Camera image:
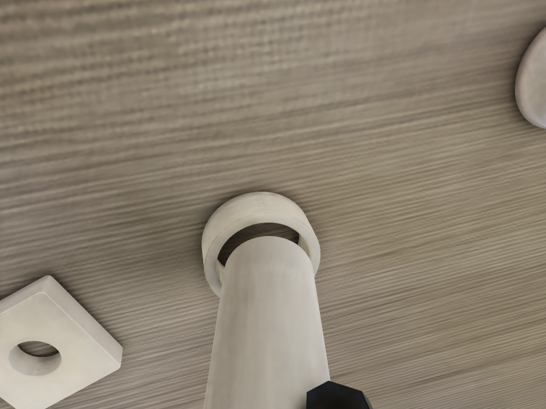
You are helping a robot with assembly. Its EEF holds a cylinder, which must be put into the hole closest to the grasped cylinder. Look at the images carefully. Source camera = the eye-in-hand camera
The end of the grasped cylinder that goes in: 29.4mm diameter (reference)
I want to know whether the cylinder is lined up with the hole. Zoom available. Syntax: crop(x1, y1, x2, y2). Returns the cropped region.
crop(150, 109, 450, 409)
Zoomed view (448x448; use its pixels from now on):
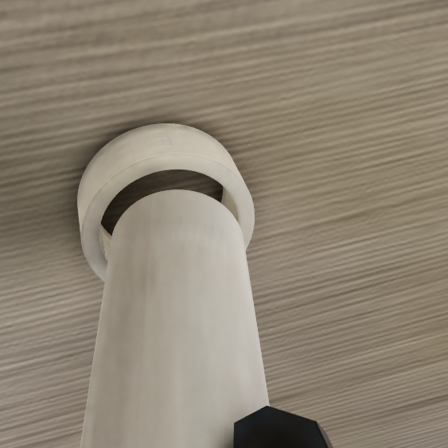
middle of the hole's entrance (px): (170, 231)
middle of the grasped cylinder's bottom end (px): (177, 244)
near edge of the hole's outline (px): (152, 173)
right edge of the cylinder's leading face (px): (242, 231)
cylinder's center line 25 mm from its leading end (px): (177, 320)
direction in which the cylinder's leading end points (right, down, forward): [-0.01, -0.44, 0.90]
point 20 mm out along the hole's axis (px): (186, 287)
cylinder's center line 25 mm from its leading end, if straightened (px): (201, 322)
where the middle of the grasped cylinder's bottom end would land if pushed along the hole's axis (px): (171, 225)
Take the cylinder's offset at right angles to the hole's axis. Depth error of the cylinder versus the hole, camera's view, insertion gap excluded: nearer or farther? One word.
nearer
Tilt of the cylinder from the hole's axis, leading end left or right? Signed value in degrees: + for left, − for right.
-10
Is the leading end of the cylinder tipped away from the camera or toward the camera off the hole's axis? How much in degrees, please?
5° away
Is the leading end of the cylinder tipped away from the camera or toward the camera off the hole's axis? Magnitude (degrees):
5° away
